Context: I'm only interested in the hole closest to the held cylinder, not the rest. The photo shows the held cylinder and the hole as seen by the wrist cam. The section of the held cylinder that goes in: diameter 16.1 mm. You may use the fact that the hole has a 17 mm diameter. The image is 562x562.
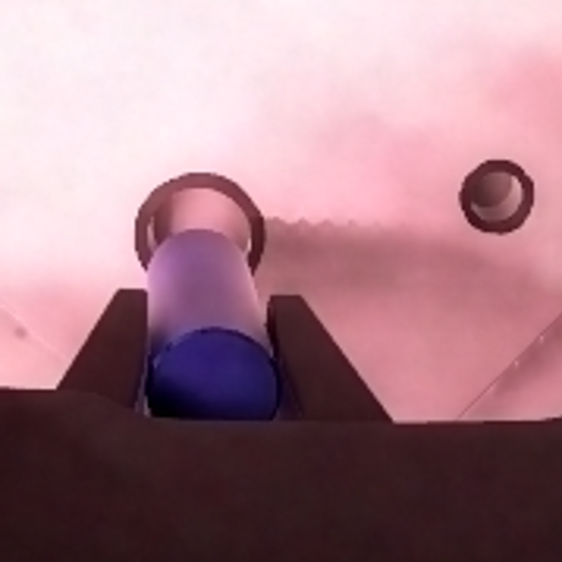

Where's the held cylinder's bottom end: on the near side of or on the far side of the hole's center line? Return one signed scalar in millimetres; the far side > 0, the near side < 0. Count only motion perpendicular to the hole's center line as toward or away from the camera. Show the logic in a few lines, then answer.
Leading end at (198, 277), hole at (199, 237)
Gap along the axis ≈ 12.1 mm
Pushed straight in, it lands at (202, 252)
Its miss has a component of 14.3 px to the far side
Scale that way ≈ 5.71 px/mm
Offset = 14.3 / 5.71 = 2.5 mm
So: 2.5
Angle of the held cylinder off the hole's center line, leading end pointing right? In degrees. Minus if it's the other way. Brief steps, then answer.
Leading end at (198, 277)
30 mm back along its center line: (206, 338)
If it were straight, that would be at (184, 352)
The difference has a component of 18.5 px right
At about 7.54 px/mm, that's 18.5 / 7.54 = 2.5 mm
Its rear end leans asin(2.5 / 30) = 5° that way, so its leading end points left
So: -5
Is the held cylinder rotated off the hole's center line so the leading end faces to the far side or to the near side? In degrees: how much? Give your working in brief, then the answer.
If it were straight, the held cylinder would be seen about 20° from end-on
It's seen about 16° from end-on
Its rear end leans 20 - 16 = 4° to the near side, so its leading end points to the far side
So: far side, 4 degrees
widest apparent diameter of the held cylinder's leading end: 103 px
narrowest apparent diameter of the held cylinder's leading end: 98 px
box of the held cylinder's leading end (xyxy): [146, 227, 249, 326]
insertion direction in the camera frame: [0.07, -0.16, 0.98]
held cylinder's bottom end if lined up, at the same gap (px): (194, 261)
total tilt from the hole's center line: 7 degrees
